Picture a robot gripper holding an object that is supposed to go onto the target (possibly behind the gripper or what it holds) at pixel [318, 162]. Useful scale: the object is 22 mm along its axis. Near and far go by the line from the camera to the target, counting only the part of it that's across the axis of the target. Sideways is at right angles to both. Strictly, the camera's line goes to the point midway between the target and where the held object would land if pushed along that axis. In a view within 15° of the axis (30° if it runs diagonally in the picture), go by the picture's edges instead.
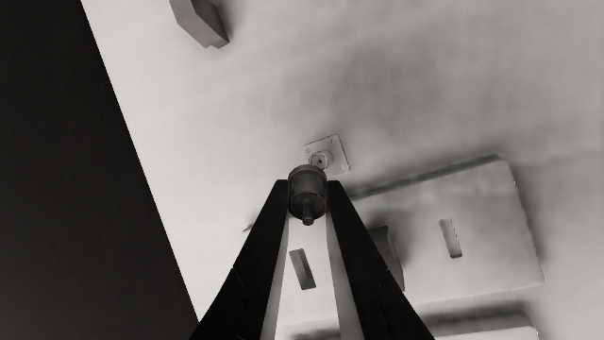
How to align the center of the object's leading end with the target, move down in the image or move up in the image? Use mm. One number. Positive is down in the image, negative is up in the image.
-3.8
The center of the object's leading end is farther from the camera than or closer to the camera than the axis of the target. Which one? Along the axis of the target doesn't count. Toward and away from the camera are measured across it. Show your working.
Leading end at (307, 179), target at (318, 162)
Gap along the axis ≈ 10.6 mm
Pushed straight on, it lands at (314, 175)
Its miss has a component of 10.1 px farther from the camera
Scale that way ≈ 2.37 px/mm
Offset = 10.1 / 2.37 = 4.3 mm
Final answer: farther
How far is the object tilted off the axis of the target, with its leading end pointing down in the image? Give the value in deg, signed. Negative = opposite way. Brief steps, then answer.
Leading end at (307, 179)
20 mm back along its center line: (307, 217)
If it were straight, that would be at (290, 190)
The difference has a component of 32.3 px down in the image
At about 3.17 px/mm, that's 32.3 / 3.17 = 10.2 mm
Its tail end leans asin(10.2 / 20) = 31° that way, so its leading end points up in the image
Final answer: -31
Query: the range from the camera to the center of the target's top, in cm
12.1 cm
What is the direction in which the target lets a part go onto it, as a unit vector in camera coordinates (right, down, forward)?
[0.28, -0.14, 0.95]
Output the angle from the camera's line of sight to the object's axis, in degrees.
37
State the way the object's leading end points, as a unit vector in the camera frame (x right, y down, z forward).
[0.00, -0.57, 0.82]
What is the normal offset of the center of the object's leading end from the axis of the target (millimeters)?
5.7
